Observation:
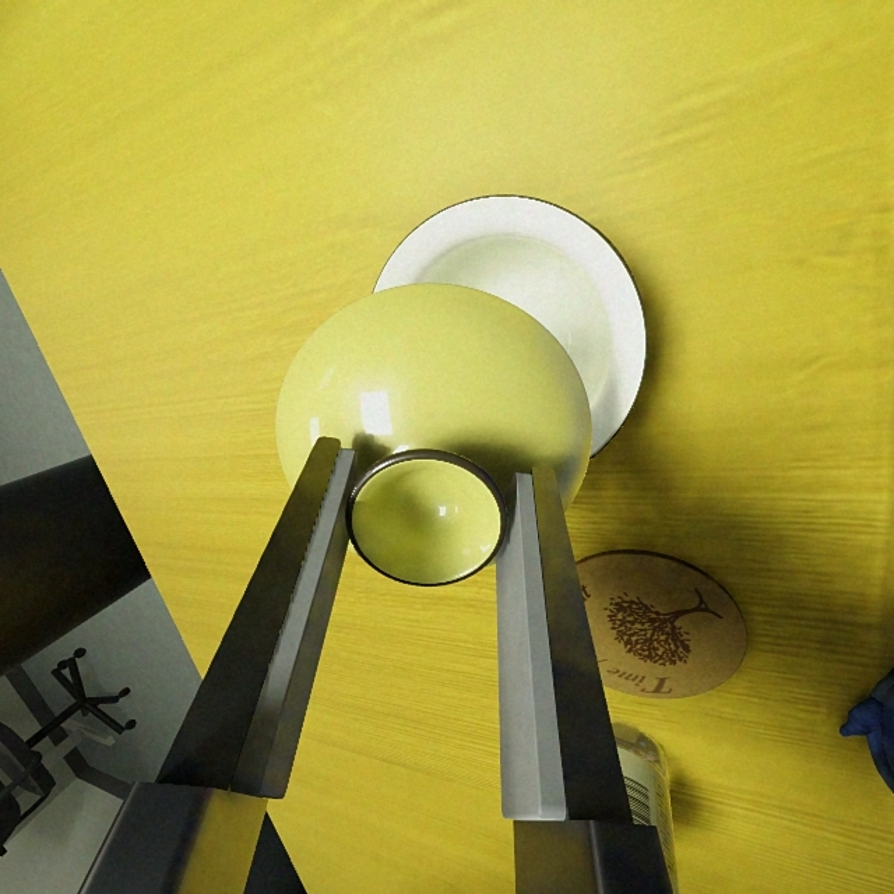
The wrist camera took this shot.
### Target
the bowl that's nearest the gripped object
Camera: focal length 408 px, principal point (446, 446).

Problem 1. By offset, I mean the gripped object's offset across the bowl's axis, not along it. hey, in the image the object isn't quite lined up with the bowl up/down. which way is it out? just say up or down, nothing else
down
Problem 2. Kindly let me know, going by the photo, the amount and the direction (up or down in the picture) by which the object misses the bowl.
Down, 14 mm
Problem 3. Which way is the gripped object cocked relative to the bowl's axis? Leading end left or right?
left
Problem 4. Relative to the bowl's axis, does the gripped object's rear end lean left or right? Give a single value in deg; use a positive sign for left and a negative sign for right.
-20
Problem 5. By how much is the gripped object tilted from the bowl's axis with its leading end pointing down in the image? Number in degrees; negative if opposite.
-1
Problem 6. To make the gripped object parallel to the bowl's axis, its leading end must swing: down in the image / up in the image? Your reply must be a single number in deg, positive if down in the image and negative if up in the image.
1
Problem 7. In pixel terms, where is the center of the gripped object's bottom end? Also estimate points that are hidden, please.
(433, 449)
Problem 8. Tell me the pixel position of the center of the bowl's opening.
(490, 360)
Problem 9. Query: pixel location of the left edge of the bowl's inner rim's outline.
(370, 352)
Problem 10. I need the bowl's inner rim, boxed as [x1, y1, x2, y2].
[371, 207, 638, 481]
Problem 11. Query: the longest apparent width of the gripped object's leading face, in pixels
313 px
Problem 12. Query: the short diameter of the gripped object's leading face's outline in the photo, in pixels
286 px
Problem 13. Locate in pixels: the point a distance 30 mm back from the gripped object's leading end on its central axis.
(426, 519)
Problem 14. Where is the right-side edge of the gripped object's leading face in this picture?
(589, 448)
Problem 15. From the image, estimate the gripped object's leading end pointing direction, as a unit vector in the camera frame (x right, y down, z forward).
[0.01, -0.41, 0.91]
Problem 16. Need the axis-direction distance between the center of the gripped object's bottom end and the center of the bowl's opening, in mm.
42 mm
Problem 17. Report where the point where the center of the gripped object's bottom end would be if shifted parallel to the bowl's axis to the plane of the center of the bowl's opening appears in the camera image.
(481, 402)
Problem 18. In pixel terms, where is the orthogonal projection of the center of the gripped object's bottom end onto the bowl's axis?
(442, 394)
